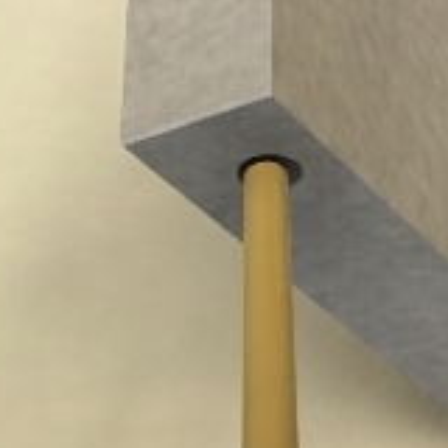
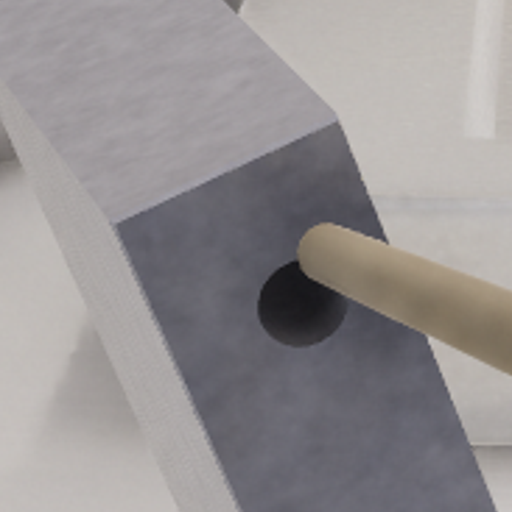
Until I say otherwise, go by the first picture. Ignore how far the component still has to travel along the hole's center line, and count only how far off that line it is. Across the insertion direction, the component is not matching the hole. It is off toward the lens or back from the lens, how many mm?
Toward the lens, 4.4 mm.
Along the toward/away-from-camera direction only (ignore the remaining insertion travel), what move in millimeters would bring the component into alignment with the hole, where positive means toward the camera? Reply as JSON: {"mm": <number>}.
{"mm": -4.4}
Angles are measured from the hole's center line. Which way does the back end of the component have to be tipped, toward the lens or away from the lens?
Away from the lens
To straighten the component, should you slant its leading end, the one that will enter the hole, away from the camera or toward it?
toward
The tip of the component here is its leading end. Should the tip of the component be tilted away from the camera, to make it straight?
No
